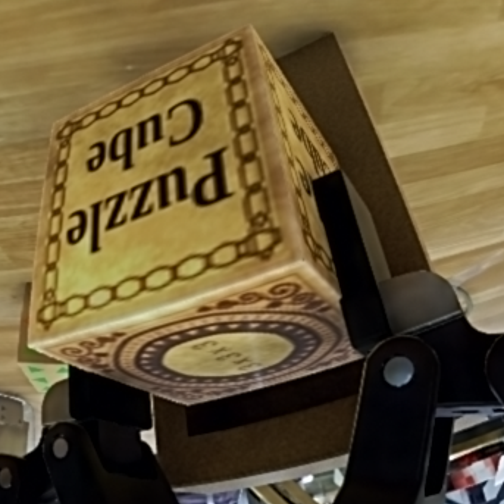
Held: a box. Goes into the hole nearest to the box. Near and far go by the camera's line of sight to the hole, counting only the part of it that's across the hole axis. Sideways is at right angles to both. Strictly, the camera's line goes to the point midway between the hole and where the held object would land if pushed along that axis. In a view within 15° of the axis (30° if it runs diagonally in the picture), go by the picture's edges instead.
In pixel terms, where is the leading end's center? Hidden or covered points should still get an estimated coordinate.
[265, 279]

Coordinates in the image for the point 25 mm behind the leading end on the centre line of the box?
[221, 243]

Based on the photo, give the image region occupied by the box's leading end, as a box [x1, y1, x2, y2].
[172, 158, 394, 405]

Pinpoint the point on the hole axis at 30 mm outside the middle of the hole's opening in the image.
[212, 276]

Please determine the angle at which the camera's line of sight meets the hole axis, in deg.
32

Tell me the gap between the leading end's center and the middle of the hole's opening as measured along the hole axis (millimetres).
11

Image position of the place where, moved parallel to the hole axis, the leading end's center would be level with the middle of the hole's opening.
[281, 292]

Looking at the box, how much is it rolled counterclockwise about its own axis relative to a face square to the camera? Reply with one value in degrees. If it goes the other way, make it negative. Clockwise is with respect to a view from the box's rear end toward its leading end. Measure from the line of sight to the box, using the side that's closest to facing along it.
-36

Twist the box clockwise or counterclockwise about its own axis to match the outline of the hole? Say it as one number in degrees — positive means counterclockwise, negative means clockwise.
1

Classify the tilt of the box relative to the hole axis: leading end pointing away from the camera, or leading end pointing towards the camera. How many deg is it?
1° away

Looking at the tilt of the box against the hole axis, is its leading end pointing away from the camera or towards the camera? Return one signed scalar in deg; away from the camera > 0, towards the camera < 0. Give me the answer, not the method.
1

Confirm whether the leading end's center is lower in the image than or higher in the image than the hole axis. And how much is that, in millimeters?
8 mm higher
